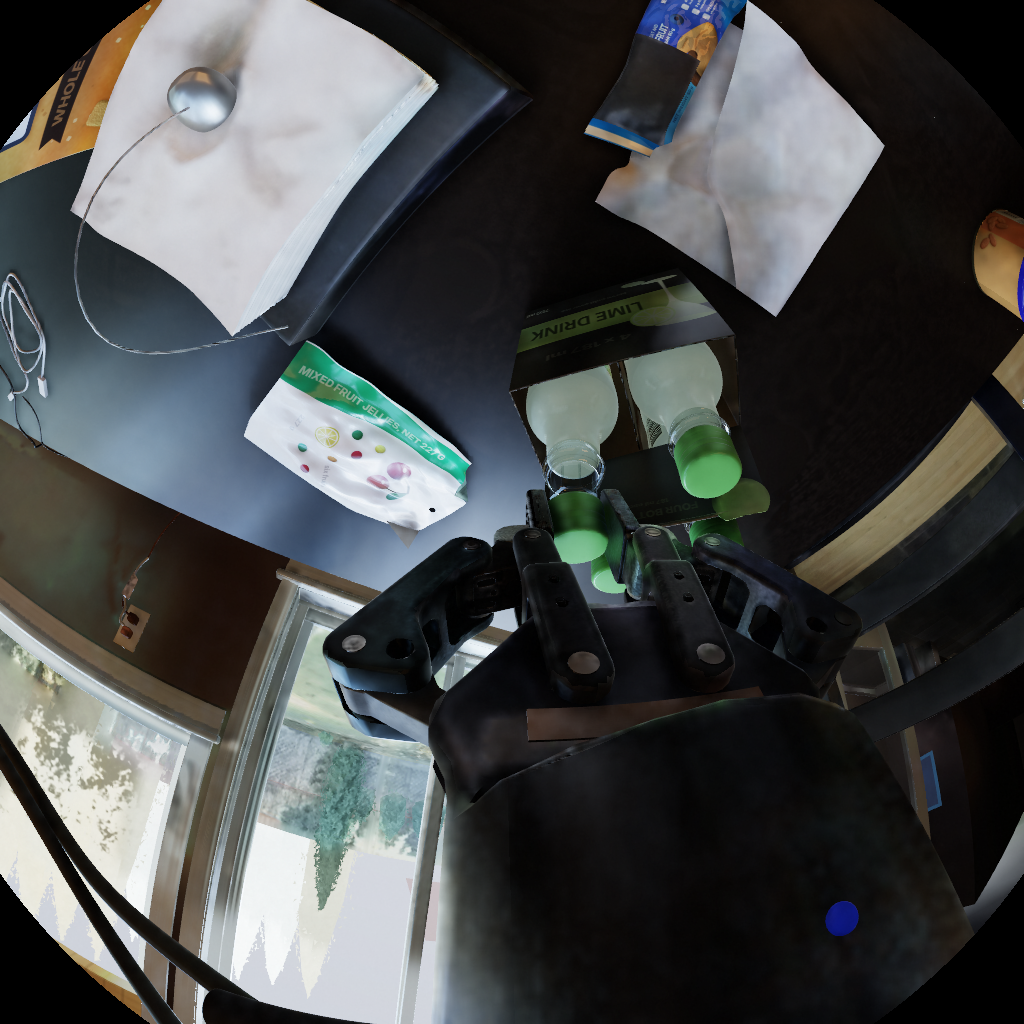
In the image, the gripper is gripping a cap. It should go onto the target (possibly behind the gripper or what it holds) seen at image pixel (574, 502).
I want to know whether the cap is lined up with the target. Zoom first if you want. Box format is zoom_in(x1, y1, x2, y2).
zoom_in(530, 460, 650, 580)
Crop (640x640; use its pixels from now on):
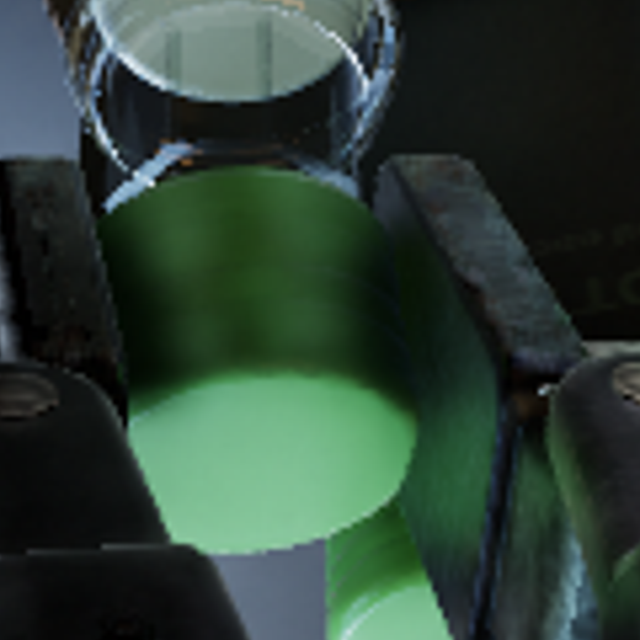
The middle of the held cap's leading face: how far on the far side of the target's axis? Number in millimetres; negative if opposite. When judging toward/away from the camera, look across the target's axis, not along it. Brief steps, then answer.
Leading end at (228, 272), target at (235, 229)
Gap along the axis ≈ 4.5 mm
Pushed straight on, it lands at (228, 229)
Its miss has a component of 0.4 px farther from the camera
Scale that way ≈ 9.13 px/mm
Offset = 0.4 / 9.13 = 0.0 mm
Answer: 0.0
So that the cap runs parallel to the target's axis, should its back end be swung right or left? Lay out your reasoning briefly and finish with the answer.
Leading end at (228, 272)
10 mm back along its center line: (242, 380)
If it were straight, that would be at (229, 373)
The difference has a component of 12.8 px right
At about 13.79 px/mm, that's 12.8 / 13.79 = 0.9 mm
Its back end leans asin(0.9 / 10) = 5° that way, so its leading end points left
Answer: Left
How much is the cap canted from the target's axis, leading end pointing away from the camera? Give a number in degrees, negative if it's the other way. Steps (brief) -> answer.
If it were straight, the cap would be seen about 47° from end-on
It's seen about 52° from end-on
Its back end leans 52 - 47 = 5° farther from the camera, so its leading end points closer to the camera
Answer: -5
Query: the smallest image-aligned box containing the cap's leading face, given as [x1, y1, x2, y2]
[59, 160, 395, 371]
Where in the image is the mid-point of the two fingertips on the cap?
(223, 274)
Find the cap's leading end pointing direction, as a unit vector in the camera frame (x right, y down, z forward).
[-0.01, -0.79, 0.62]
